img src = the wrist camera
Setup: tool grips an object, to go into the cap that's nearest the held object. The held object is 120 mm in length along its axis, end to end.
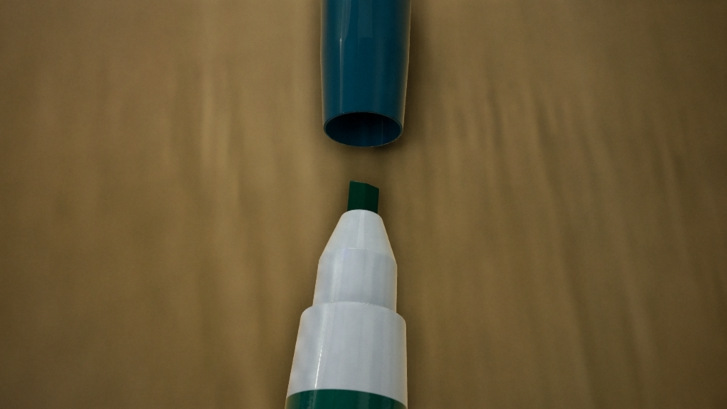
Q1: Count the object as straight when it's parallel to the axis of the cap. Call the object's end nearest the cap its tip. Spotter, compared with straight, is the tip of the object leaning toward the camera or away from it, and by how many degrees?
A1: Away from the camera, 6°
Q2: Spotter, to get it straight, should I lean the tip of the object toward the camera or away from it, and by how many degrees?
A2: Toward the camera, 6°
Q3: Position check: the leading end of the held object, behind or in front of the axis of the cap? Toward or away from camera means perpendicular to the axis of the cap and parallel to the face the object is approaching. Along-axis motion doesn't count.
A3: in front
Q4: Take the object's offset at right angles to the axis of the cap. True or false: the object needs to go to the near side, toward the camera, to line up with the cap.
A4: False
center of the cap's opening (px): (363, 130)
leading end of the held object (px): (361, 179)
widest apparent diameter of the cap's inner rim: 75 px
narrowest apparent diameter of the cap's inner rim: 34 px
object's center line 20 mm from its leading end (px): (352, 293)
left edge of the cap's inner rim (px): (325, 129)
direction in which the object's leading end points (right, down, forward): [0.07, -0.88, 0.47]
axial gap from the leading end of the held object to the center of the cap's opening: 11.5 mm
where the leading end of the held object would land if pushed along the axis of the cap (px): (363, 116)
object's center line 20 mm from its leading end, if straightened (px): (359, 298)
